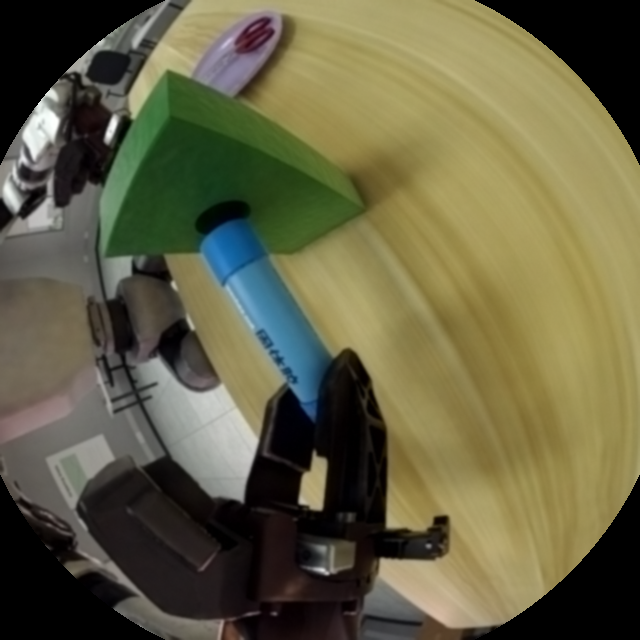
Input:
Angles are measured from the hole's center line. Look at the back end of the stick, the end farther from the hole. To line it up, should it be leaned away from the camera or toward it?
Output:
Toward it
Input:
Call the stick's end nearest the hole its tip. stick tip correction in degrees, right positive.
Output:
12
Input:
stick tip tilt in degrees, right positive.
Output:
-12
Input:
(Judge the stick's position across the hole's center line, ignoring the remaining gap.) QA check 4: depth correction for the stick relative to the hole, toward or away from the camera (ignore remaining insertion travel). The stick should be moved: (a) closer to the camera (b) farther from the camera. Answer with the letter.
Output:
a
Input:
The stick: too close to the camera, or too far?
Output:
Too far
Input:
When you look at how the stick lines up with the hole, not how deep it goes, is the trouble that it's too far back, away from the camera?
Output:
Yes
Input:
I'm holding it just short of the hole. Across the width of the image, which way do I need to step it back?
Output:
To the right.
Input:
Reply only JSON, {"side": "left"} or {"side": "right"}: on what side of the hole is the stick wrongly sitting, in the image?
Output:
{"side": "left"}
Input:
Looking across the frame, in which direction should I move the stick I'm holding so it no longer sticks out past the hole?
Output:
To the right.
